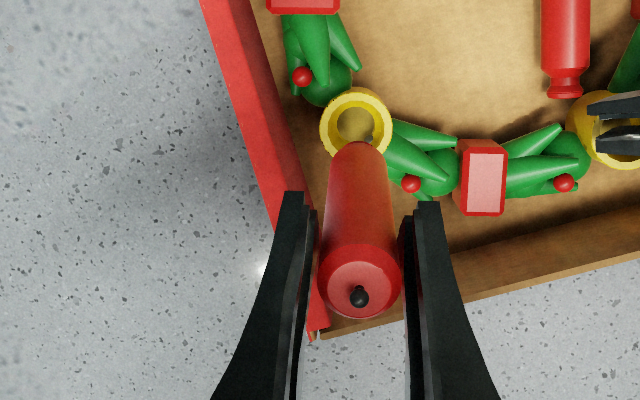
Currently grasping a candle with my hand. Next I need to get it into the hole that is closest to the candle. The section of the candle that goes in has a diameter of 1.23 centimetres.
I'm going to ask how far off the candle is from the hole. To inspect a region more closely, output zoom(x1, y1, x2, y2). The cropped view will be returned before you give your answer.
zoom(290, 70, 450, 230)
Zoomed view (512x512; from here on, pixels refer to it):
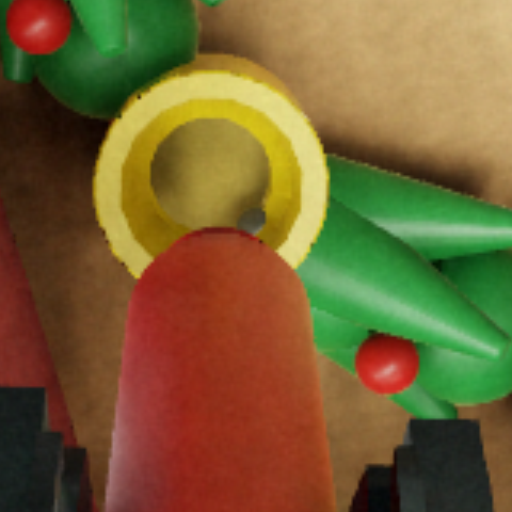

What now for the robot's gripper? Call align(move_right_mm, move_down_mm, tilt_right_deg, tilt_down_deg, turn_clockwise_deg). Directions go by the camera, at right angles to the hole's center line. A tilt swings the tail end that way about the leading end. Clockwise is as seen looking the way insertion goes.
align(-0.6, -5.7, 0, -8, 0)
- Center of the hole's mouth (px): (210, 189)
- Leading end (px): (218, 285)
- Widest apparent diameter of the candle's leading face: 133 px
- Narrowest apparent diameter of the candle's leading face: 126 px
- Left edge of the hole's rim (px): (119, 188)
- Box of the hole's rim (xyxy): [121, 98, 301, 278]
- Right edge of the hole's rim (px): (302, 189)
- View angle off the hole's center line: 7 degrees
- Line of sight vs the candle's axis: 18 degrees
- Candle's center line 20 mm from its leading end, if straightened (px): (221, 326)
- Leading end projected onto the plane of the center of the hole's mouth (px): (215, 244)
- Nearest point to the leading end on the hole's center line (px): (213, 223)
